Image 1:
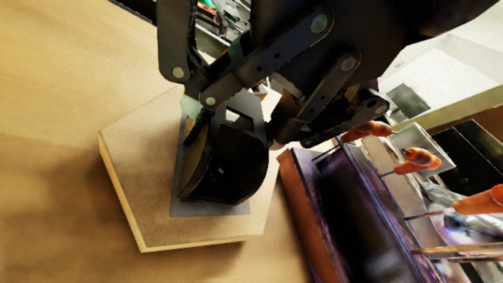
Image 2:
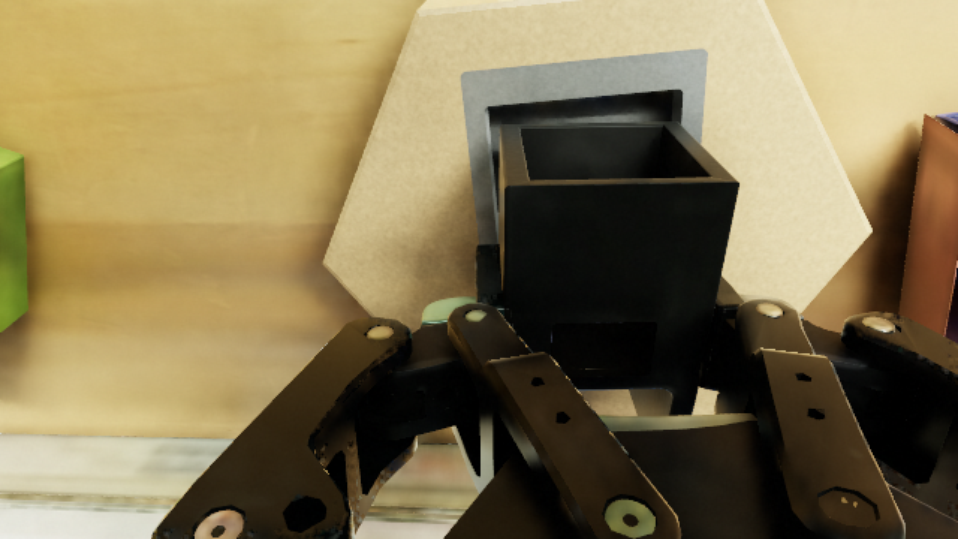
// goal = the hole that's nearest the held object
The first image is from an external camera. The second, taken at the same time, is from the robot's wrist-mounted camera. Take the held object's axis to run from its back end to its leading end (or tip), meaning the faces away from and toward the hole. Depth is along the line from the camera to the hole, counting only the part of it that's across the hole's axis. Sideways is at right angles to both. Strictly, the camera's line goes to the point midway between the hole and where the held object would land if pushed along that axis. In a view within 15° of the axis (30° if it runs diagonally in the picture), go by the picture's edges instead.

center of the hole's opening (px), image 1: [214, 151]
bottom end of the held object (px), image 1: [213, 153]
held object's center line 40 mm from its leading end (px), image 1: [240, 125]
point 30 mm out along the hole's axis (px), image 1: [230, 132]
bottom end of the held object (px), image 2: [578, 265]
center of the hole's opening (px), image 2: [585, 249]
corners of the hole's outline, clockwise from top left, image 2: [484, 105], [683, 88], [667, 365], [510, 371]
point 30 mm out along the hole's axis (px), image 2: [595, 307]
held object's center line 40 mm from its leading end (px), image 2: [604, 351]
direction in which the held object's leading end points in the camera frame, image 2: [-0.01, -0.48, 0.88]
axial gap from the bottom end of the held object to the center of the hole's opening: 3.2 mm
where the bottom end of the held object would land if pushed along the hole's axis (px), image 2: [577, 260]
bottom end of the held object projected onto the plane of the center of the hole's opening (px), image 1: [211, 154]

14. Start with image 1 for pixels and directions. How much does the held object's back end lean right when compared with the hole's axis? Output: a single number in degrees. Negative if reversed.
3

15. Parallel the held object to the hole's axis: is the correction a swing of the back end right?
no

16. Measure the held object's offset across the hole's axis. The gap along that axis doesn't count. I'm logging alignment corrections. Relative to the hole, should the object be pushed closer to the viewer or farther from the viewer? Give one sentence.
It should be pushed farther from the viewer.

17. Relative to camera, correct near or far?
Far

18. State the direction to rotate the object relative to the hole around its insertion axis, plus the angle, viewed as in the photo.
counterclockwise, 5°

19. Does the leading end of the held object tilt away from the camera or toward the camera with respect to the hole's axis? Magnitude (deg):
toward, 3 degrees

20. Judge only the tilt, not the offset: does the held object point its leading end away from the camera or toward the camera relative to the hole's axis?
toward
